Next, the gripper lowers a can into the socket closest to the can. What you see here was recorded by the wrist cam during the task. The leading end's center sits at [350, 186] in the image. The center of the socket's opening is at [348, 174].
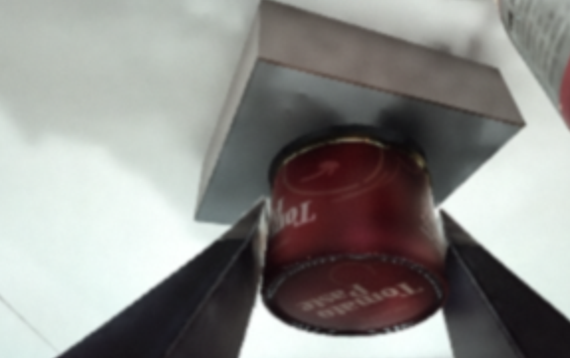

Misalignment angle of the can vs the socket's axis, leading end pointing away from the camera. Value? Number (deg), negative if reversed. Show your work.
Leading end at [350, 186]
30 mm back along its center line: [353, 270]
If it were straight, that would be at [361, 274]
The difference has a component of 4.0 px toward the camera
At about 1.36 px/mm, that's 4.0 / 1.36 = 2.9 mm
Its rear end leans asin(2.9 / 30) = 6° that way, so its leading end points away from the camera
Answer: 6

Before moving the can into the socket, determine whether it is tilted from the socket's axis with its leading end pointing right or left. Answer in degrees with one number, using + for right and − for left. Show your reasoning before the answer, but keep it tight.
Leading end at [350, 186]
30 mm back along its center line: [353, 270]
If it were straight, that would be at [361, 274]
The difference has a component of 6.8 px left
At about 3.42 px/mm, that's 6.8 / 3.42 = 2.0 mm
Its rear end leans asin(2.0 / 30) = 4° that way, so its leading end points right
Answer: 4
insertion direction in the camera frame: [-0.08, -0.72, 0.69]
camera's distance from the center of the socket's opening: 15.6 cm
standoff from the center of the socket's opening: 4.6 mm
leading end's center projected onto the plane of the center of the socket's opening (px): [349, 174]
